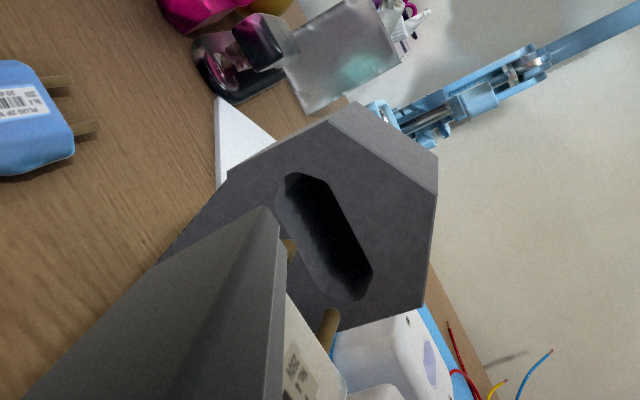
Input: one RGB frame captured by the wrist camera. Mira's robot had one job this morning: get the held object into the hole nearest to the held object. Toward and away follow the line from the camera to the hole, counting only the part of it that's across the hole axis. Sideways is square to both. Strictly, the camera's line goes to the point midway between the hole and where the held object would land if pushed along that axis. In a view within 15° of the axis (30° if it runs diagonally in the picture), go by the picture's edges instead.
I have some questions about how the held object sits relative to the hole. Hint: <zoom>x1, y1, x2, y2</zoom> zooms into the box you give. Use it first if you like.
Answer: <zoom>170, 90, 460, 380</zoom>
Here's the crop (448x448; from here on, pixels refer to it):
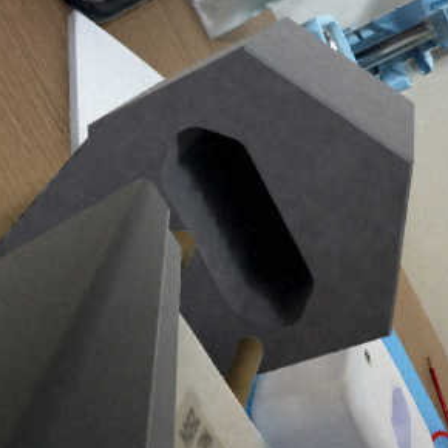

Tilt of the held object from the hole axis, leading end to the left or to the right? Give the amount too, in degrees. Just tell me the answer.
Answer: 3 deg left

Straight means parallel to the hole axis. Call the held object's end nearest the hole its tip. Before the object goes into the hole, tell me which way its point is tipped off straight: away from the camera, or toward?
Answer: Toward

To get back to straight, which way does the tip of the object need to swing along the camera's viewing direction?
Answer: Away from the camera

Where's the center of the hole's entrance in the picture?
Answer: (237,231)

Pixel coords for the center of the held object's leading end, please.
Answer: (219,290)

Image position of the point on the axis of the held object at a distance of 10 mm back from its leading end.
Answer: (199,334)

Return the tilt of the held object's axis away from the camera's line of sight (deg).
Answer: 38

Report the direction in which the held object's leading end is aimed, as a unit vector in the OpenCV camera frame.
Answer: [0.25, -0.42, 0.87]

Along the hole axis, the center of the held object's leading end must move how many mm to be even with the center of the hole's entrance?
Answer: 18 mm

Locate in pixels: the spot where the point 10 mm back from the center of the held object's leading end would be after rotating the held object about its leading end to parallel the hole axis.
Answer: (199,328)

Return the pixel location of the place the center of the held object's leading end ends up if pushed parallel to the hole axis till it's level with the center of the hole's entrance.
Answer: (248,237)
